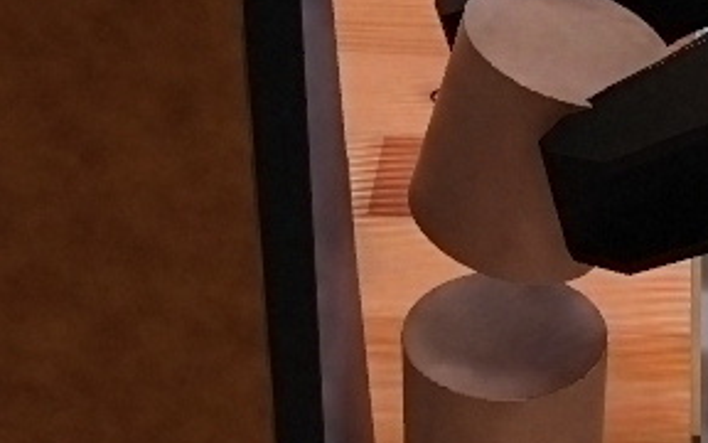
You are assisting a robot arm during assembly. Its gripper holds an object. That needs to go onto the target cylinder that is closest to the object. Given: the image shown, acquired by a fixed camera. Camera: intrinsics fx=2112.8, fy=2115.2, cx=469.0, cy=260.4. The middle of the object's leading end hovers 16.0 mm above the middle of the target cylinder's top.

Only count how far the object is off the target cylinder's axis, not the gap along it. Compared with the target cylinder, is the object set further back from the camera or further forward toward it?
Further back
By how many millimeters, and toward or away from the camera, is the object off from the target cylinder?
6 mm away from the camera.
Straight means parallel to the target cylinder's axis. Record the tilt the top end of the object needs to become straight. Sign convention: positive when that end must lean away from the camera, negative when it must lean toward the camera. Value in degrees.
2°
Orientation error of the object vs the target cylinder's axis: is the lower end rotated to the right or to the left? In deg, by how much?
Left, 15°
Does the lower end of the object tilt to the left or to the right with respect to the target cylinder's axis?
Left
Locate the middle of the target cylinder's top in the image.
[505, 332]
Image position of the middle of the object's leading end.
[507, 216]
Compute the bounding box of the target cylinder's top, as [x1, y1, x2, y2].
[401, 269, 609, 400]
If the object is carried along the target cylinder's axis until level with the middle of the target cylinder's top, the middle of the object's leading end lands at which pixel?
[506, 307]
